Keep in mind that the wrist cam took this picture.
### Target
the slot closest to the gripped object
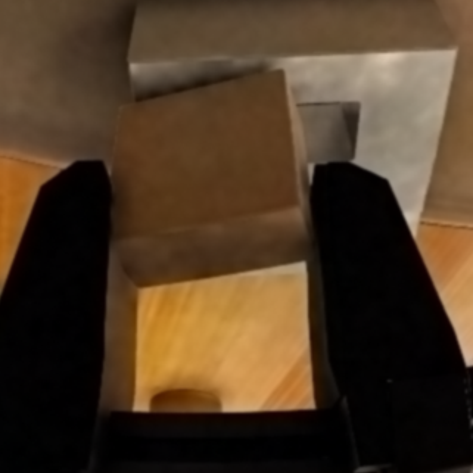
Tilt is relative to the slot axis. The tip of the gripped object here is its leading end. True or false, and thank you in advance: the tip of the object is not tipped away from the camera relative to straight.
True
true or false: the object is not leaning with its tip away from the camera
true
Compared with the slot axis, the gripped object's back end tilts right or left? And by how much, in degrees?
left, 1 degree
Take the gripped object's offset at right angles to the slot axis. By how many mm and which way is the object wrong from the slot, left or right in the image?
11.4 mm left
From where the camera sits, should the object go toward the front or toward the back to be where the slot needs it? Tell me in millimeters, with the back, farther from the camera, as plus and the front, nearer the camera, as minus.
+7.9 mm
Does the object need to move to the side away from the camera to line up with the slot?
Yes
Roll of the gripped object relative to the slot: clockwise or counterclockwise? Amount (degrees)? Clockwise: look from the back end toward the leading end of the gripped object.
counterclockwise, 15 degrees
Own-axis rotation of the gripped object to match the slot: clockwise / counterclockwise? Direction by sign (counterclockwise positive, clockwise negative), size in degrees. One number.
-15
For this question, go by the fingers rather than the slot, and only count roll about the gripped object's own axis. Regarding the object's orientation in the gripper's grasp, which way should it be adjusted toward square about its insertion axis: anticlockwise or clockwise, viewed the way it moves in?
Clockwise
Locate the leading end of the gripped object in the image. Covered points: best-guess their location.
[211, 114]
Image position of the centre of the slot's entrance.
[276, 136]
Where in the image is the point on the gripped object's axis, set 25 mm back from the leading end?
[211, 231]
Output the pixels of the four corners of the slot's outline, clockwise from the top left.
[191, 108], [361, 100], [354, 160], [197, 168]
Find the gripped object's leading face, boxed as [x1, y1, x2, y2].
[118, 65, 302, 156]
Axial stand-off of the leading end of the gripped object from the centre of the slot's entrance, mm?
1.8 mm
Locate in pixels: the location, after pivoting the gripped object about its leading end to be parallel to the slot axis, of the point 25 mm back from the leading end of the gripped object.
[211, 223]
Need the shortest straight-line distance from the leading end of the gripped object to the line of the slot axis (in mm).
13.9 mm
